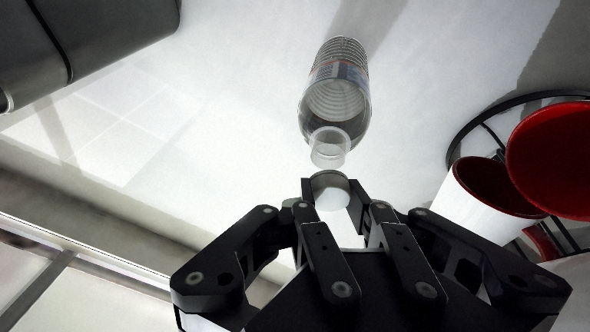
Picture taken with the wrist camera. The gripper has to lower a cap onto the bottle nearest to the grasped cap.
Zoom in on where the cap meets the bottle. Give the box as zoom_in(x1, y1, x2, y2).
zoom_in(270, 80, 410, 220)
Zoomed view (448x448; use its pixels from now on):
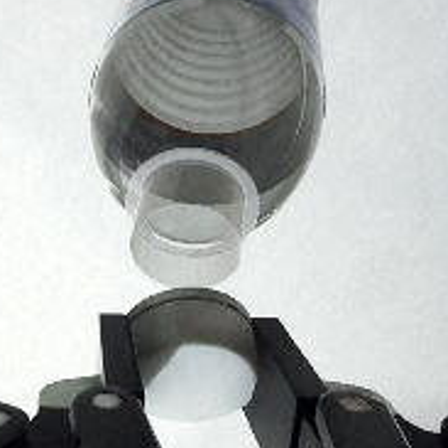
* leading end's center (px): (185, 334)
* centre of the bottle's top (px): (190, 208)
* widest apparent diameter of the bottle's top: 135 px
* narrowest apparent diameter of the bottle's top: 107 px
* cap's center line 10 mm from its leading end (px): (189, 368)
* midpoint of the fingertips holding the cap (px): (184, 355)
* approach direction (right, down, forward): [0.19, -0.67, 0.72]
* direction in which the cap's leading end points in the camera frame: [0.02, -0.68, 0.73]
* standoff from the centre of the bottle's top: 27.1 mm
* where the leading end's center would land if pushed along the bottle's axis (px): (195, 256)
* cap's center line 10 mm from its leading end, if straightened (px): (181, 368)
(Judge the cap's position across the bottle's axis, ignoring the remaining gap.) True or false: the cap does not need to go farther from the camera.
True
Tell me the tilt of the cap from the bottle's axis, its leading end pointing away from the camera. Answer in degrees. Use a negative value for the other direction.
0
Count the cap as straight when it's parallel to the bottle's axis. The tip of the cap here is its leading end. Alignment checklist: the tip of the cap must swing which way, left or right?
right
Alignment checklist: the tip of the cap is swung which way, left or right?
left
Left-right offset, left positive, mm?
-2.6 mm
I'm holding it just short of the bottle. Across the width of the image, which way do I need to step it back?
To the left.
